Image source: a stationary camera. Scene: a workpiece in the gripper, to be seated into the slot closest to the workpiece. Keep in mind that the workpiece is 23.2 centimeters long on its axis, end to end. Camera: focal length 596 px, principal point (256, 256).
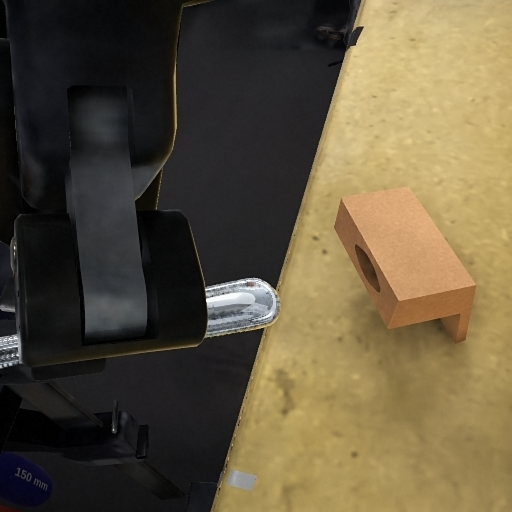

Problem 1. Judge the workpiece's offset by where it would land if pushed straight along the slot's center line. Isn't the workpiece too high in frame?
No
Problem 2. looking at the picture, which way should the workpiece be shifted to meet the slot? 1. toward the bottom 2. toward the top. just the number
2
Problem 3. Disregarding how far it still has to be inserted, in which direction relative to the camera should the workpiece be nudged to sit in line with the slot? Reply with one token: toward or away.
toward
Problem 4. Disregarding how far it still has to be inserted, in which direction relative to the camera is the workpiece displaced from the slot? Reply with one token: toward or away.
away
